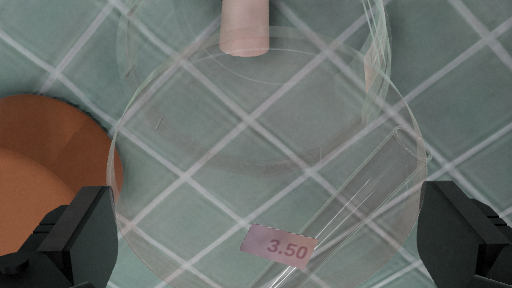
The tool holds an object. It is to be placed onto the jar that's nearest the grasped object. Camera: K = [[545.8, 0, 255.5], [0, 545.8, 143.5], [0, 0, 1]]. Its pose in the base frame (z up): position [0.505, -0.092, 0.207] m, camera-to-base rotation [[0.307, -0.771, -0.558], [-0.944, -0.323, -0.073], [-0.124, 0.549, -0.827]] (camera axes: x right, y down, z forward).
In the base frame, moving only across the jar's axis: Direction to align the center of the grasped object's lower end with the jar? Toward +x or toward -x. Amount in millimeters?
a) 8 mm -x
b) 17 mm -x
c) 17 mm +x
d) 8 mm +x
c

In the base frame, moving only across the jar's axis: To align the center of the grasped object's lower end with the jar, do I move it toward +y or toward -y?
+y

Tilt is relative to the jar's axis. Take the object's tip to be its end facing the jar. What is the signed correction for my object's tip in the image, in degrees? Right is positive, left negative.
7°

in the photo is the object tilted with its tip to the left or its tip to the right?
left

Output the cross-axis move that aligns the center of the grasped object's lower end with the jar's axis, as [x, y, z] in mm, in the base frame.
[17.2, 13.1, 0.0]

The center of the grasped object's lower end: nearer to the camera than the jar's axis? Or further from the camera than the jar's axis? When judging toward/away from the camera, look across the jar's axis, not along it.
further

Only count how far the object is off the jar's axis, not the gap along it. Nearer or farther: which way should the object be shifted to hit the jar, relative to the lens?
Nearer

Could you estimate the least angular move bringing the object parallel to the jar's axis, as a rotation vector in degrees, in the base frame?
[-6, -8, 0]

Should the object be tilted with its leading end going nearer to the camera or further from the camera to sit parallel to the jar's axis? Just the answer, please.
nearer

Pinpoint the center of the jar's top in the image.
(249, 72)

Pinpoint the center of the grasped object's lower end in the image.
(266, 173)

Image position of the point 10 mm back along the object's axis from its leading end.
(267, 194)

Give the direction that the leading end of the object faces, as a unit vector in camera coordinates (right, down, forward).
[-0.02, -0.47, 0.88]

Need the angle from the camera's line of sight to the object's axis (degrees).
31

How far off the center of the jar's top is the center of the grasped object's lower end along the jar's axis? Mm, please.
20 mm

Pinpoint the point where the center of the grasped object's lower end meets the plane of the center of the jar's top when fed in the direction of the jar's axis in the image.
(273, 134)

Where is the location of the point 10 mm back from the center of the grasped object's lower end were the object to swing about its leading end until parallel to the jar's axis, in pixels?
(262, 196)

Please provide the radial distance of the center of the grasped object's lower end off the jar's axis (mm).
22
